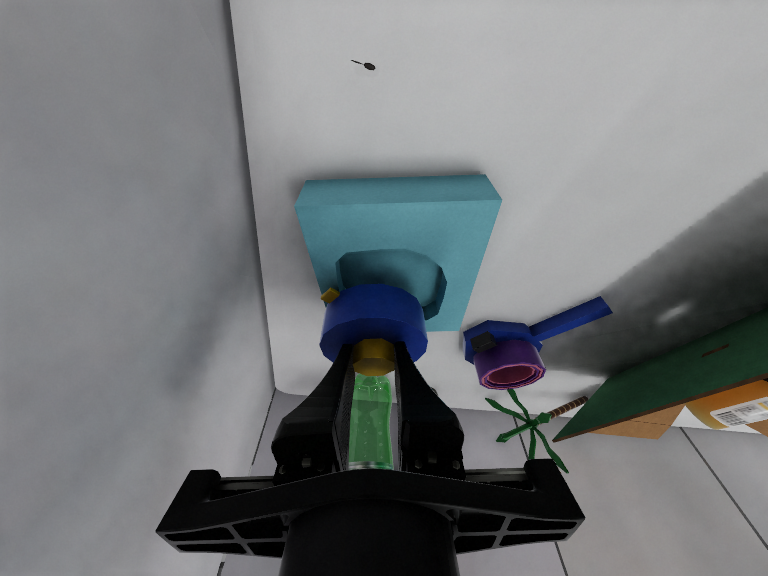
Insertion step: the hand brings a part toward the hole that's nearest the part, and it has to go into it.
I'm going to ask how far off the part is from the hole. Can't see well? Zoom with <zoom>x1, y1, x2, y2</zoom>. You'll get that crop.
<zoom>300, 170, 540, 410</zoom>
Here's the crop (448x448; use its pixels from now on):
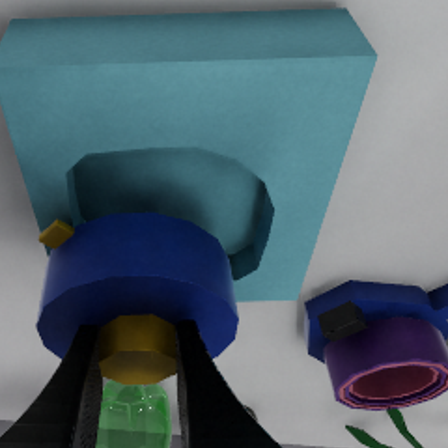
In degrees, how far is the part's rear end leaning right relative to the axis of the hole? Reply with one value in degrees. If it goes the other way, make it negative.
+1
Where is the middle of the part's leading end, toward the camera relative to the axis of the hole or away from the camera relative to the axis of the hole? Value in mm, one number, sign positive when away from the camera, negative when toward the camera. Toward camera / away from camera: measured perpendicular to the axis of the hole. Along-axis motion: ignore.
+24
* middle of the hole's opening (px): (172, 226)
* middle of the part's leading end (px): (138, 273)
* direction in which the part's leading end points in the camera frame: [-0.02, -0.74, 0.67]
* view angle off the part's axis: 54 degrees
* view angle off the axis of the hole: 48 degrees
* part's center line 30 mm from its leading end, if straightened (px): (137, 342)
